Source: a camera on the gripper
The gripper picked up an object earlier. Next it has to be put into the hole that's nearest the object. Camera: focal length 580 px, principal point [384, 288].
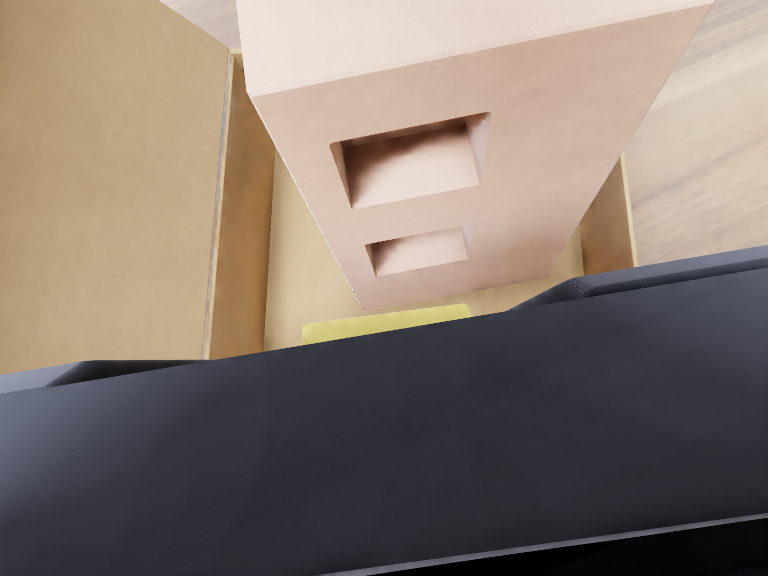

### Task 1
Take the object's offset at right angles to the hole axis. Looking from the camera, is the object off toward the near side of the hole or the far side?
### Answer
Near side
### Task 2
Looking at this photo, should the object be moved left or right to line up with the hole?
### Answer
It should be moved right.
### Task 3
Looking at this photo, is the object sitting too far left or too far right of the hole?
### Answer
It's sitting too far left.
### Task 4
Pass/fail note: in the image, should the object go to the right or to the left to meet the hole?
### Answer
To the right
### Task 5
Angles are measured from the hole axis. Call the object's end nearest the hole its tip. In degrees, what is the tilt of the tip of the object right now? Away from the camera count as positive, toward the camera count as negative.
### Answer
+5.2°
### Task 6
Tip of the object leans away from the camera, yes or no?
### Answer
Yes
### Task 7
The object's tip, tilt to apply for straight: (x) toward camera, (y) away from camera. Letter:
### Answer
x
